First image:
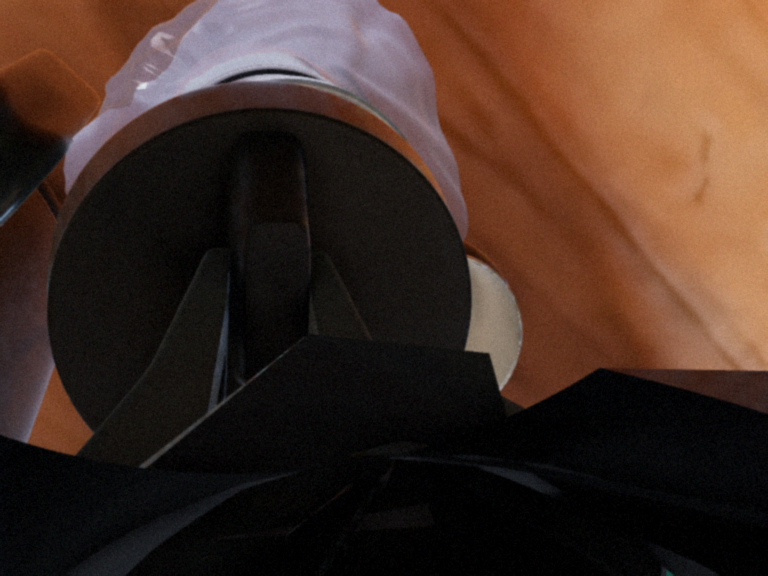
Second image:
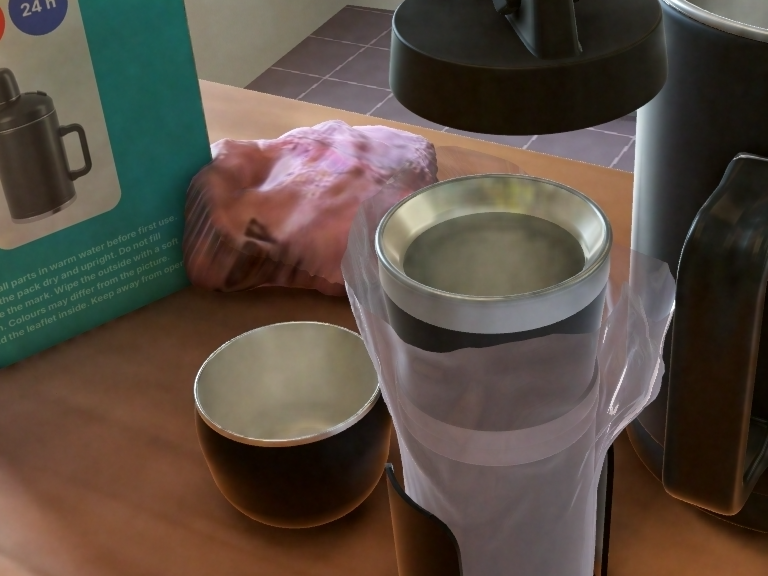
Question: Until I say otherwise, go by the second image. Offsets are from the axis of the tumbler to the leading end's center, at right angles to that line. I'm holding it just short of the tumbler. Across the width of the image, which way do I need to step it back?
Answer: To the left.
